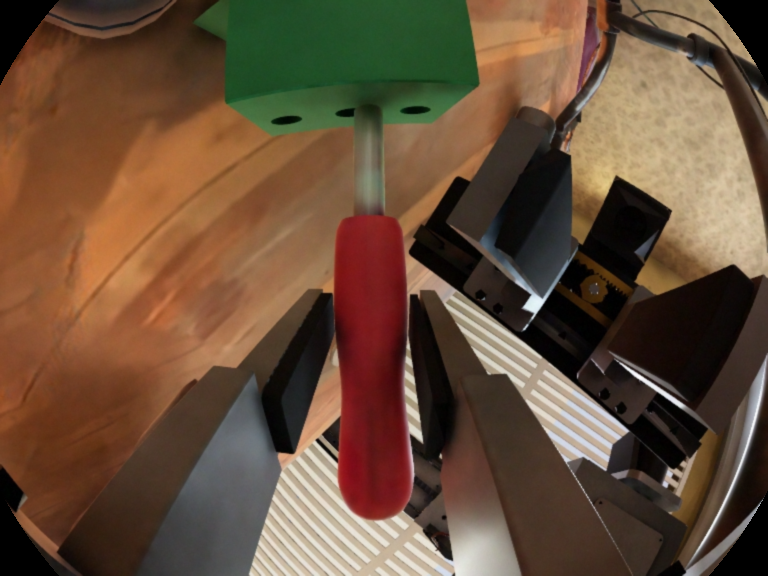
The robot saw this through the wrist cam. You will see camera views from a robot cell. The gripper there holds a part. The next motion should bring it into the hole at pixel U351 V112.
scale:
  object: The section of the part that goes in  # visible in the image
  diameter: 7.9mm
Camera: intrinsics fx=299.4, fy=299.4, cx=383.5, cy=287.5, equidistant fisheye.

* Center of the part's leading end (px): [368, 111]
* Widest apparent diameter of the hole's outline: 32 px
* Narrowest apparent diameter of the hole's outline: 8 px
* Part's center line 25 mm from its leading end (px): [368, 197]
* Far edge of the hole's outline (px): [351, 116]
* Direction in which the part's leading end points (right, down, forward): [-0.02, -1.00, -0.03]
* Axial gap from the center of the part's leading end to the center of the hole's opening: 0.19 cm
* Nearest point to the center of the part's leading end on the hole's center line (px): [351, 118]
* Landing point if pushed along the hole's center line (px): [368, 104]

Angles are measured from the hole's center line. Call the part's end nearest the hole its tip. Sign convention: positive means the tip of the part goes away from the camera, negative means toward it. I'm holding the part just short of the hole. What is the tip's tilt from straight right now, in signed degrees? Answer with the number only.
16

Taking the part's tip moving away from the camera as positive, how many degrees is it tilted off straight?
16°

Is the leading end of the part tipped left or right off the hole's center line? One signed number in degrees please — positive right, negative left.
+4

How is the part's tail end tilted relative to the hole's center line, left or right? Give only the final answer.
Left

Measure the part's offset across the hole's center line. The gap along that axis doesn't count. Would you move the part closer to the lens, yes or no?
No

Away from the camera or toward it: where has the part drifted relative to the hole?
Toward it
